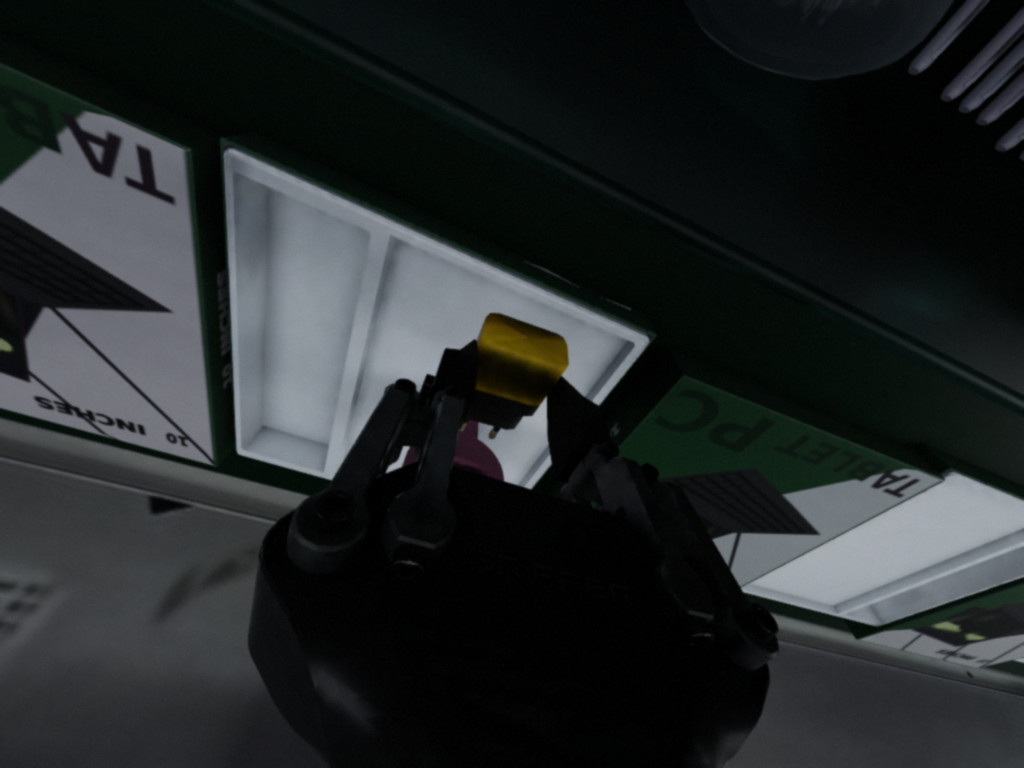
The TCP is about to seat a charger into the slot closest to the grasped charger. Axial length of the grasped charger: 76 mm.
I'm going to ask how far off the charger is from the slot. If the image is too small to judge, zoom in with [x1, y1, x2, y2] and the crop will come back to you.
[340, 280, 610, 550]
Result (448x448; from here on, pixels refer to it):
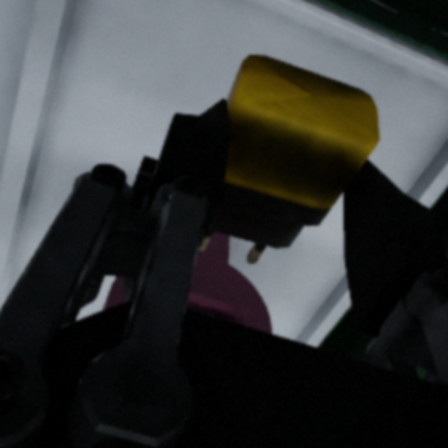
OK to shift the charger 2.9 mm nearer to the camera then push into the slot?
No. Swing the charger's rear end 9° further from the camera, pivoting on its leading end. Then make that move, and push it straight in.
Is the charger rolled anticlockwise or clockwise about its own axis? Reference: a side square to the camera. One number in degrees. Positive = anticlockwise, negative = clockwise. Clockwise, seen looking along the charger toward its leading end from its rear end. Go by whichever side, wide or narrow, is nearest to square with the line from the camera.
17
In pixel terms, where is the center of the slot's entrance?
[193, 313]
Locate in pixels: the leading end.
[224, 255]
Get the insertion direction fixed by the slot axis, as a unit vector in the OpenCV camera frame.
[-0.39, 0.72, 0.57]
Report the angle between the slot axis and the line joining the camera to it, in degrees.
39°
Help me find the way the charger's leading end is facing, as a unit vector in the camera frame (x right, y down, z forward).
[-0.36, 0.62, 0.69]
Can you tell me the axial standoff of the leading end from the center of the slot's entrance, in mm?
30.5 mm
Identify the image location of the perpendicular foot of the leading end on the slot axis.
[221, 260]
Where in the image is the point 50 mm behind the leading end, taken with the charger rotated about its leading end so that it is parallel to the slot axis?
[282, 145]
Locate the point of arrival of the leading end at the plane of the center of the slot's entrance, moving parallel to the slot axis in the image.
[196, 308]
